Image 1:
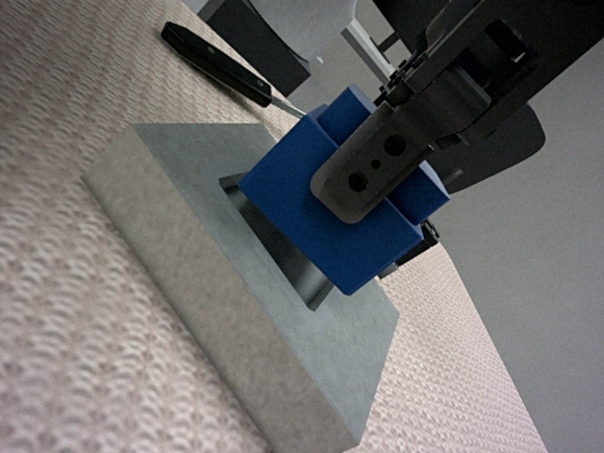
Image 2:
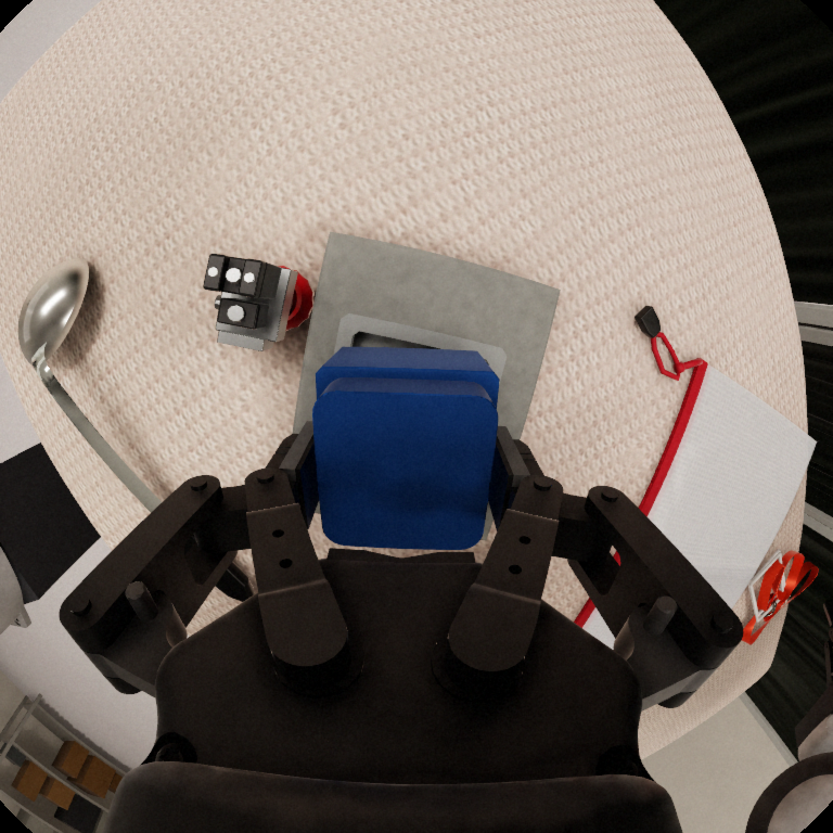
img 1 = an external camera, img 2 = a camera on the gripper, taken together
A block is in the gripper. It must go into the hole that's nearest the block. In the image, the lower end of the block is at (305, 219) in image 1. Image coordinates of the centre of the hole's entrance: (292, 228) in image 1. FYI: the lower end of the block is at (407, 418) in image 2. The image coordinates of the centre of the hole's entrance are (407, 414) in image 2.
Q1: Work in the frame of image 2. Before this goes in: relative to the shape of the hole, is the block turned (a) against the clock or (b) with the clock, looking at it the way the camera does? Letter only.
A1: a
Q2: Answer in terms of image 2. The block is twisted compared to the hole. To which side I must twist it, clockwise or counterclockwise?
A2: Clockwise
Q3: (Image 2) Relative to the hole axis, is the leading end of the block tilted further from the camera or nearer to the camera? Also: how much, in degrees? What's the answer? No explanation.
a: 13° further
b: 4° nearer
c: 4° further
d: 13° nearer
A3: b
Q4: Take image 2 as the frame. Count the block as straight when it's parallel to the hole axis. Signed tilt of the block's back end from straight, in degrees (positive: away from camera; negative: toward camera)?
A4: +4°
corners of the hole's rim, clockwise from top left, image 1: (215, 178), (277, 164), (350, 265), (312, 314)
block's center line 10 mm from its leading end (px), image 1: (321, 204)
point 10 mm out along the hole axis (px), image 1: (309, 216)
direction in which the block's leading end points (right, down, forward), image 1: [-0.70, 0.62, 0.35]
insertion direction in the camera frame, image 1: [-0.74, 0.54, 0.40]
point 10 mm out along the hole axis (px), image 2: (409, 421)
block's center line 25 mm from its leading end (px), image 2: (405, 442)
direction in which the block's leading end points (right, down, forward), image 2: [0.00, -0.35, 0.94]
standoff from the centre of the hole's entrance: 0.0073 m
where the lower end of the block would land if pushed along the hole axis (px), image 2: (406, 414)
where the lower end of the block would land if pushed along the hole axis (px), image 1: (293, 228)
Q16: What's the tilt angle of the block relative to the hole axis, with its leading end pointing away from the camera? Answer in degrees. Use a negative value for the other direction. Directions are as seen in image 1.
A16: -3
